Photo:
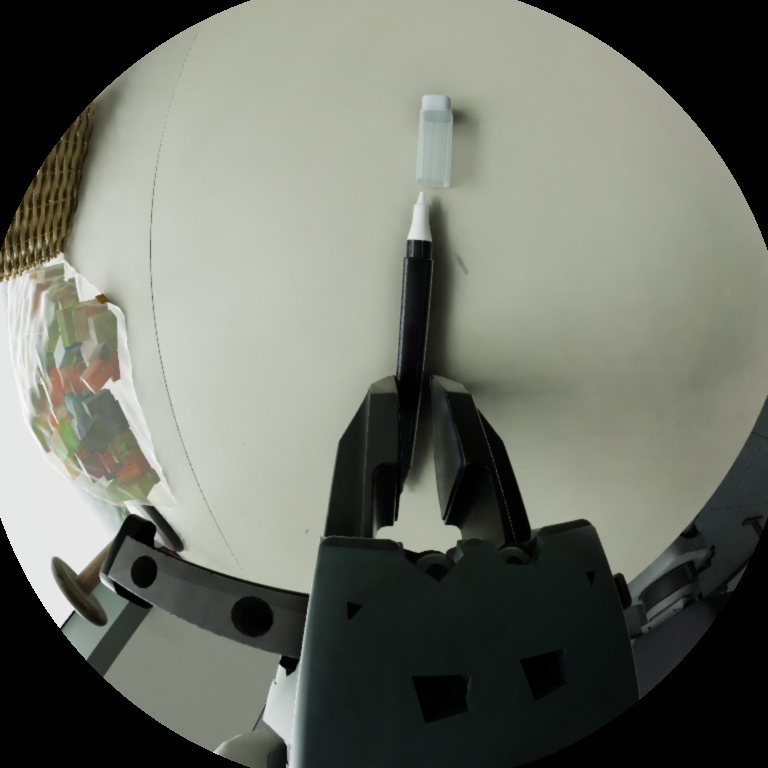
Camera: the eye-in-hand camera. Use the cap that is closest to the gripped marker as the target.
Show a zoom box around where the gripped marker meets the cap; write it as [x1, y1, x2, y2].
[370, 160, 480, 270]
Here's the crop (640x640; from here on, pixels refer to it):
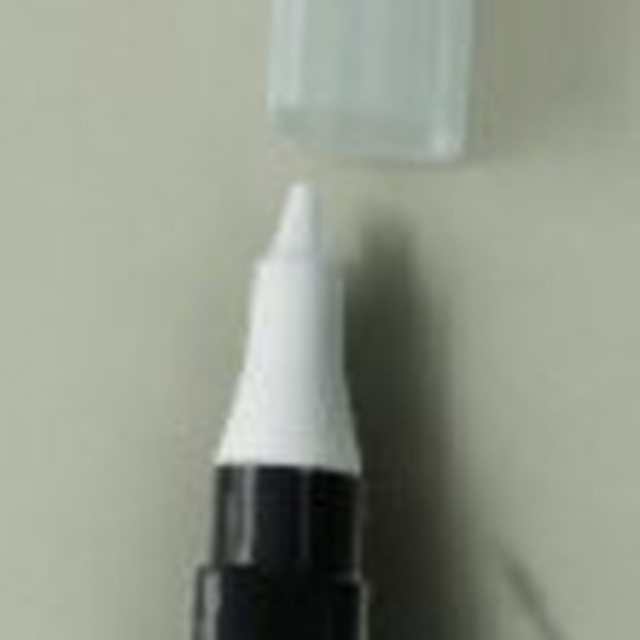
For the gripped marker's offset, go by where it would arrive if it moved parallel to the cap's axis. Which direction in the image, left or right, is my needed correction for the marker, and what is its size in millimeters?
Right, 3.3 mm
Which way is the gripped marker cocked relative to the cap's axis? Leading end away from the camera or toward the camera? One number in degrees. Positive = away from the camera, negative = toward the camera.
1
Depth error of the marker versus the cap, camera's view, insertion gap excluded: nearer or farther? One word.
farther
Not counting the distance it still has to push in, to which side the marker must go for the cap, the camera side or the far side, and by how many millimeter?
To the camera side, 2.1 mm.
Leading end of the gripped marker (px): [304, 181]
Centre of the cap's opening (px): [367, 134]
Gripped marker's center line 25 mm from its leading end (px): [280, 601]
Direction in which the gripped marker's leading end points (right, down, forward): [0.05, -0.91, -0.42]
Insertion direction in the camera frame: [0.06, -0.90, -0.44]
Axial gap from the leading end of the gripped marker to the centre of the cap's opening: 2.7 mm
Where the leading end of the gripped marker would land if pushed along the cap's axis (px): [306, 138]
